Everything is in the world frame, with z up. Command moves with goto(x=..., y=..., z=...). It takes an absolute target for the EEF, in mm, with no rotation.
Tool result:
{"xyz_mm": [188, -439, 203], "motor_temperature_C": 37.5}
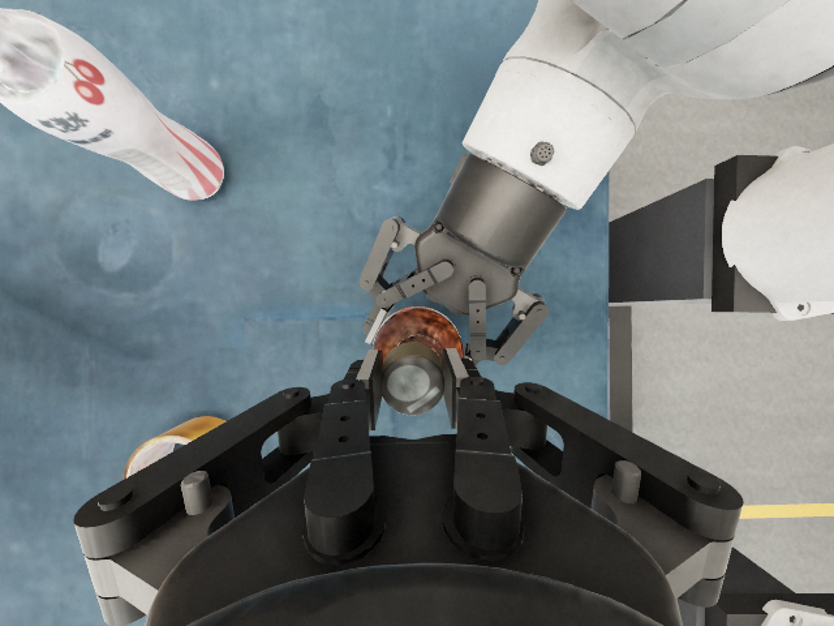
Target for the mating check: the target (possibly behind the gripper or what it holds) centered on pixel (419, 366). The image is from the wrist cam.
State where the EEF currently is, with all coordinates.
[188, -439, 203]

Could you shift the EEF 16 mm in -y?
goto(x=188, y=-455, z=203)
